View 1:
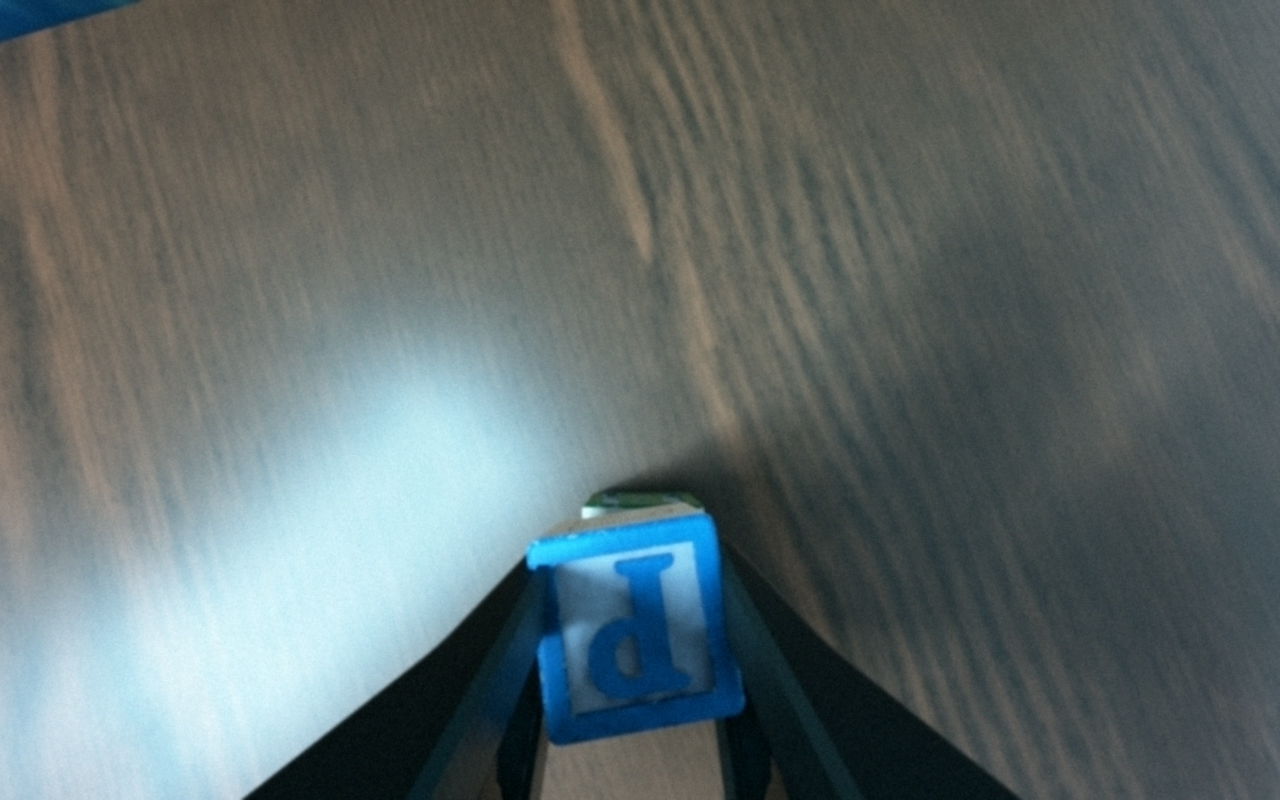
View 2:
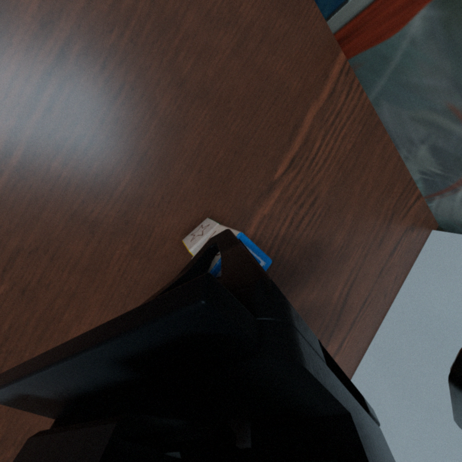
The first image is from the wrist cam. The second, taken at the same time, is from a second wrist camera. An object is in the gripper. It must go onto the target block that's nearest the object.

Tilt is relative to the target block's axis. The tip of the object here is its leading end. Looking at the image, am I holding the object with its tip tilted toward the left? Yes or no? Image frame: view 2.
Yes

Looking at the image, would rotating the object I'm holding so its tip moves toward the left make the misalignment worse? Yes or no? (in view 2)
Yes

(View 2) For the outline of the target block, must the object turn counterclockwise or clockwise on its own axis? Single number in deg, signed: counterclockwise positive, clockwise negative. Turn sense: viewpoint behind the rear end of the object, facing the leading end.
-9

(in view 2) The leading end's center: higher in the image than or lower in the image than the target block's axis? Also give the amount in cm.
higher, 0.21 cm

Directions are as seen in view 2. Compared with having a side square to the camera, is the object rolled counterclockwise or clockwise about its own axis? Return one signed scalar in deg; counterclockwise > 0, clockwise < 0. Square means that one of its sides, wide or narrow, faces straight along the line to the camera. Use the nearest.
-2

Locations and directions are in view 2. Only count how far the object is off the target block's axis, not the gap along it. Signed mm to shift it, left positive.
-1.5 mm

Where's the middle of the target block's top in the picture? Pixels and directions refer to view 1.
(643, 568)

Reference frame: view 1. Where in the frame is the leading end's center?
(632, 581)

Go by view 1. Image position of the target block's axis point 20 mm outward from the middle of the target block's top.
(645, 594)

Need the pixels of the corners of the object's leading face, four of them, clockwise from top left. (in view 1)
(555, 522), (689, 500), (713, 643), (572, 667)

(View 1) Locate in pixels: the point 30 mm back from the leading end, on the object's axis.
(633, 626)

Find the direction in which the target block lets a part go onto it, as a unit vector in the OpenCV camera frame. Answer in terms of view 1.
[-0.02, 0.10, 1.00]

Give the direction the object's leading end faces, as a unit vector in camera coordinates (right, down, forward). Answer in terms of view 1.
[-0.02, 0.16, 0.99]

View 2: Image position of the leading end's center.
(220, 253)

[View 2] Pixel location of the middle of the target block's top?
(217, 250)

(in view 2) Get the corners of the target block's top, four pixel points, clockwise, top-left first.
(188, 251), (220, 222), (242, 249), (214, 277)

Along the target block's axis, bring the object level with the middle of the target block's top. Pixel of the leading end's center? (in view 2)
(215, 248)

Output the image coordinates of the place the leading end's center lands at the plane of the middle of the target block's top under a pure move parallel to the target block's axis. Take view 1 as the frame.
(632, 567)
